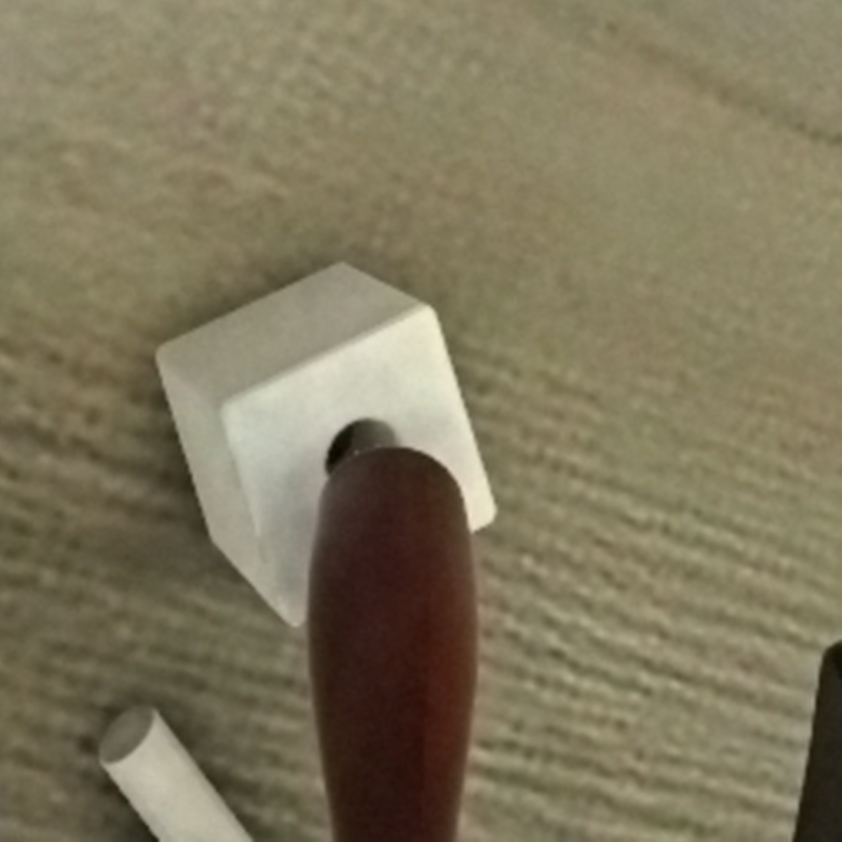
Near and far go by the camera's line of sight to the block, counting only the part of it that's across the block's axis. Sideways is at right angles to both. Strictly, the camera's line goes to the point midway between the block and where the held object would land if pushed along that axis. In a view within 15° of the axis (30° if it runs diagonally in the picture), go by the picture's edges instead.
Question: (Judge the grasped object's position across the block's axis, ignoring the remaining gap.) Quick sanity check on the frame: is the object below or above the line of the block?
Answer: Below
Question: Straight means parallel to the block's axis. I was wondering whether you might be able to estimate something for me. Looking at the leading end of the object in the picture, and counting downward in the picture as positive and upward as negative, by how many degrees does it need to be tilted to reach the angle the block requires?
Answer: +28°
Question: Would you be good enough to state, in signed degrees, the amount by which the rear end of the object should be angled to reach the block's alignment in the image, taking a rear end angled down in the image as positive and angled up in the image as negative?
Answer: -28°
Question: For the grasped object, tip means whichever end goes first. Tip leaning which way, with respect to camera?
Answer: Away from the camera.
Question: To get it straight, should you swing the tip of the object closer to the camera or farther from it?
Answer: closer
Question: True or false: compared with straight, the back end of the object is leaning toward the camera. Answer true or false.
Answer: true
